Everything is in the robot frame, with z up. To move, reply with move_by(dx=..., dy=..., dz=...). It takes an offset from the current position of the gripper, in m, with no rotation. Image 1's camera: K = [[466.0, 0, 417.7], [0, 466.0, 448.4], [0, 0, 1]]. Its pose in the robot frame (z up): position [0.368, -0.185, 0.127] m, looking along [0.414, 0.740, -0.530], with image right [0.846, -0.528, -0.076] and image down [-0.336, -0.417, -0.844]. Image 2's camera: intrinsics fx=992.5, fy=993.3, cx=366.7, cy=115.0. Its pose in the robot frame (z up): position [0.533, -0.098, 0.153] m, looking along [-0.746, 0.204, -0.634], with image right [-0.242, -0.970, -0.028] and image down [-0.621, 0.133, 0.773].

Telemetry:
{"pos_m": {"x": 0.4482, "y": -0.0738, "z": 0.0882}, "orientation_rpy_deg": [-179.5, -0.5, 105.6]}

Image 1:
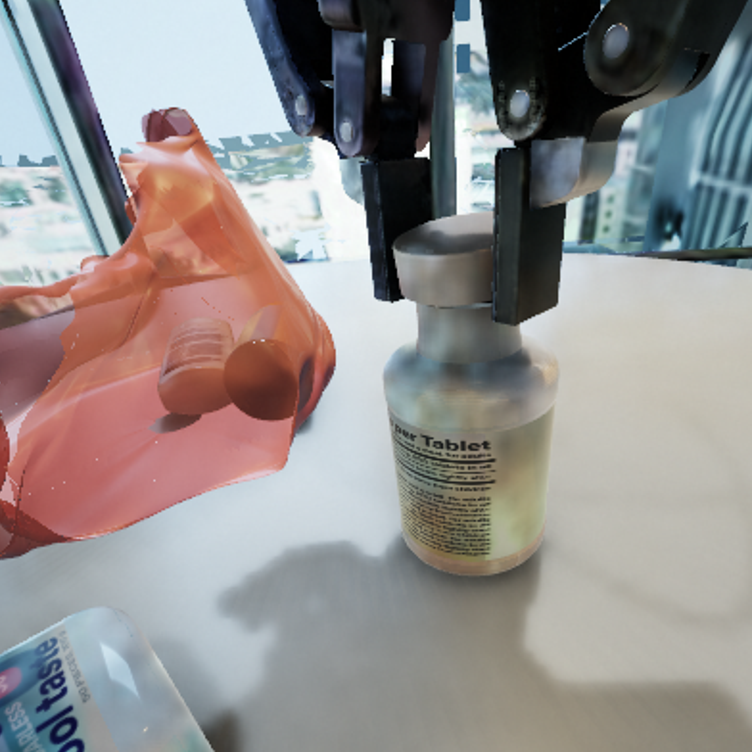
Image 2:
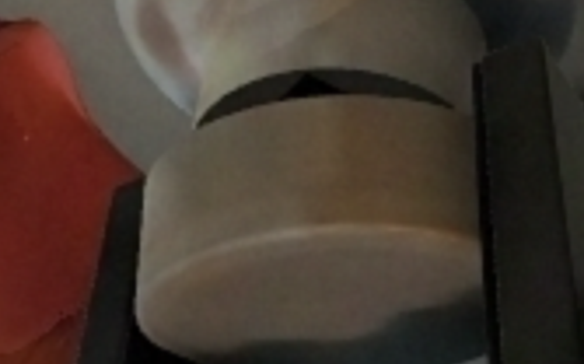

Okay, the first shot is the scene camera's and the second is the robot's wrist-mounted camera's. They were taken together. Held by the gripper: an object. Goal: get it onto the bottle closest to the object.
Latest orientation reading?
[-179.5, -0.5, 105.6]
